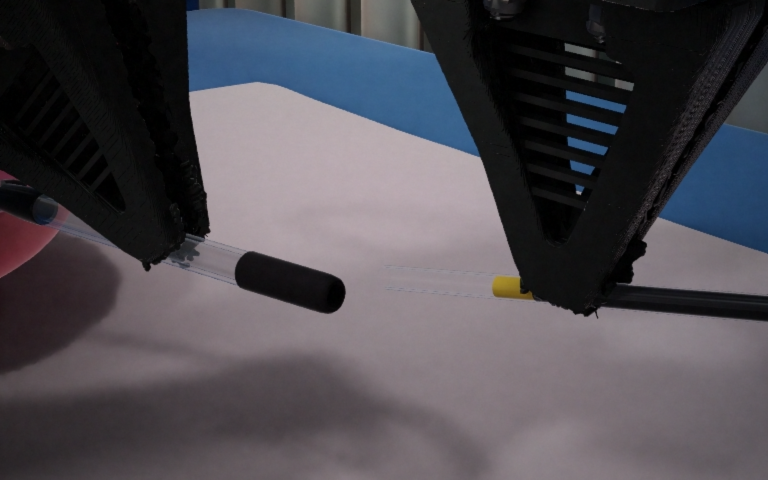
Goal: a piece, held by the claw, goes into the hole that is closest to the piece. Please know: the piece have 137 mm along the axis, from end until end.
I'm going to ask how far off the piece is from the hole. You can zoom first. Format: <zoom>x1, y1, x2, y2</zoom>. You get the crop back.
<zoom>290, 130, 520, 360</zoom>
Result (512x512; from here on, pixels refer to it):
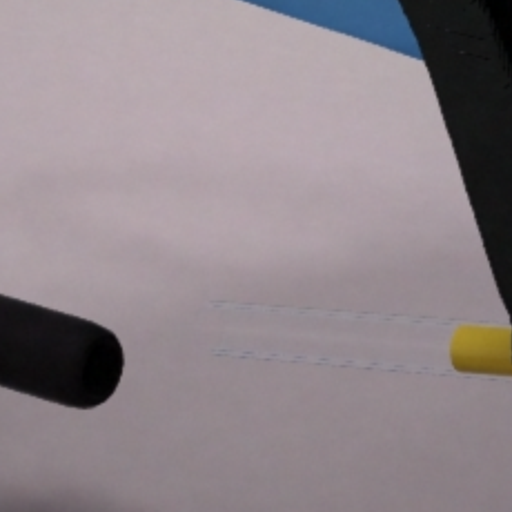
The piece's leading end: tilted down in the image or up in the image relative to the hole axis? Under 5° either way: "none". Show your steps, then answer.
Leading end at (208, 327)
30 mm back along its center line: (454, 347)
If it were straight, that would be at (450, 406)
The difference has a component of 57.0 px up in the image
At about 10.16 px/mm, that's 57.0 / 10.16 = 5.6 mm
Its tail end leans asin(5.6 / 30) = 11° that way, so its leading end points down in the image
Answer: Down
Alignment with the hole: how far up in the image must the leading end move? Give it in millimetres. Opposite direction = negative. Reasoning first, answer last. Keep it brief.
Leading end at (208, 327), hole at (99, 370)
Gap along the axis ≈ 11.8 mm
Pushed straight in, it lands at (120, 298)
Its miss has a component of 74.6 px up in the image
Scale that way ≈ 9.44 px/mm
Offset = 74.6 / 9.44 = 7.9 mm
Answer: -7.9
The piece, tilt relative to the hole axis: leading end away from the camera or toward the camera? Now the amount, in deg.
4° away
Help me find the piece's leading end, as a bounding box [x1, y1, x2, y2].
[192, 300, 224, 354]
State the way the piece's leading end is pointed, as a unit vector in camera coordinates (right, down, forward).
[-0.80, -0.05, 0.59]
